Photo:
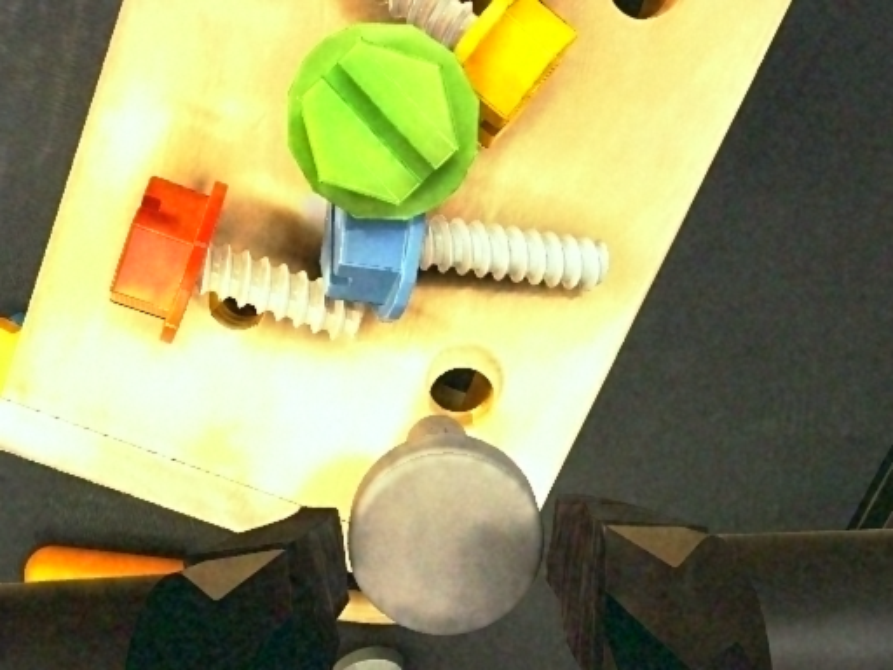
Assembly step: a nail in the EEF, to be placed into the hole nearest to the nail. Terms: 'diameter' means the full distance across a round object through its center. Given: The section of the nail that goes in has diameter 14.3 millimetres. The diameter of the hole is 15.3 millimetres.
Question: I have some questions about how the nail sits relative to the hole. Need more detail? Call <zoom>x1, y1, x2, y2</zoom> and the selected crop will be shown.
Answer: <zoom>360, 340, 640, 620</zoom>
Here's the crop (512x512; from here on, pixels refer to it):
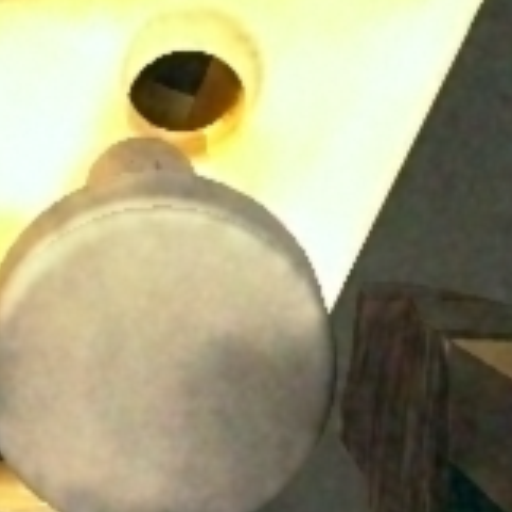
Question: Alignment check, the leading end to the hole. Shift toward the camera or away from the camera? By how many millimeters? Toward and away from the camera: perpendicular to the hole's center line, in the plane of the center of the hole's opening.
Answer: toward, 6 mm
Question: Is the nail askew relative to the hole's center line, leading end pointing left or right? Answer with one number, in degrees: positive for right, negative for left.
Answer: -0.7
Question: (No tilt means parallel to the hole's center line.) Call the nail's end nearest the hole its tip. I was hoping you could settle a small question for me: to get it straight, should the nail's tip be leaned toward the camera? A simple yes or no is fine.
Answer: Yes
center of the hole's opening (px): (187, 108)
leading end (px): (142, 191)
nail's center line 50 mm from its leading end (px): (157, 357)
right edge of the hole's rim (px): (248, 102)
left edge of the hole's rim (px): (126, 114)
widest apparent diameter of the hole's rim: 122 px
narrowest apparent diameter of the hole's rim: 114 px
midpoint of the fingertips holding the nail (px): (157, 362)
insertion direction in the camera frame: [-0.03, -0.28, 0.96]
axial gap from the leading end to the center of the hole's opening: 10 mm
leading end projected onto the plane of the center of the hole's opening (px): (140, 160)
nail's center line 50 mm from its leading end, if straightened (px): (155, 407)
